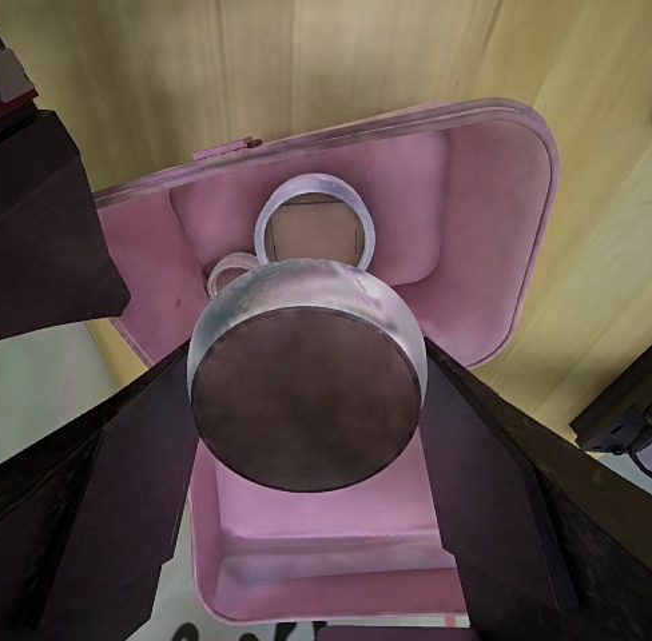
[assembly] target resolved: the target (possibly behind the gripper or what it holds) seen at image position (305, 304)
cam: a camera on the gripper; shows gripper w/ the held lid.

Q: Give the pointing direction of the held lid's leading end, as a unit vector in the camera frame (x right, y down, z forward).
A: [0.01, -0.39, 0.92]
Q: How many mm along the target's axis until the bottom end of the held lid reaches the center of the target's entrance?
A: 43.2 mm
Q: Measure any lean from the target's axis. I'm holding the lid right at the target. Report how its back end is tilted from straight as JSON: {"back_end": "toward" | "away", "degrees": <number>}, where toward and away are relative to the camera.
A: {"back_end": "toward", "degrees": 14}
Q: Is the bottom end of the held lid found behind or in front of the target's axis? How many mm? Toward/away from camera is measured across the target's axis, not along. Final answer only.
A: 1.2 mm in front
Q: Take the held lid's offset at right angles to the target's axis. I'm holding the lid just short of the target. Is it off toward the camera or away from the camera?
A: It's off toward the camera.
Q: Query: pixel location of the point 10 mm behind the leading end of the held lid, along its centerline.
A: [306, 396]
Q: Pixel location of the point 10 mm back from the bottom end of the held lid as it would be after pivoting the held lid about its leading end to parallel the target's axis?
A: [305, 402]
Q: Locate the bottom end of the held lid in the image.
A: [307, 376]
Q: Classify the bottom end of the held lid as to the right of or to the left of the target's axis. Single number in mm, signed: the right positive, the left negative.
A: 1.9
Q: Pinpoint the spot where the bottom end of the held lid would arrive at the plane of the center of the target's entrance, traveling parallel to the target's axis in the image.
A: [310, 302]
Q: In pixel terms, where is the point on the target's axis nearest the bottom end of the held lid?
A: [301, 378]
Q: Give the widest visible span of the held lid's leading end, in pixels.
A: 238
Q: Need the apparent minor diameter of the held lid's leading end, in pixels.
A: 202
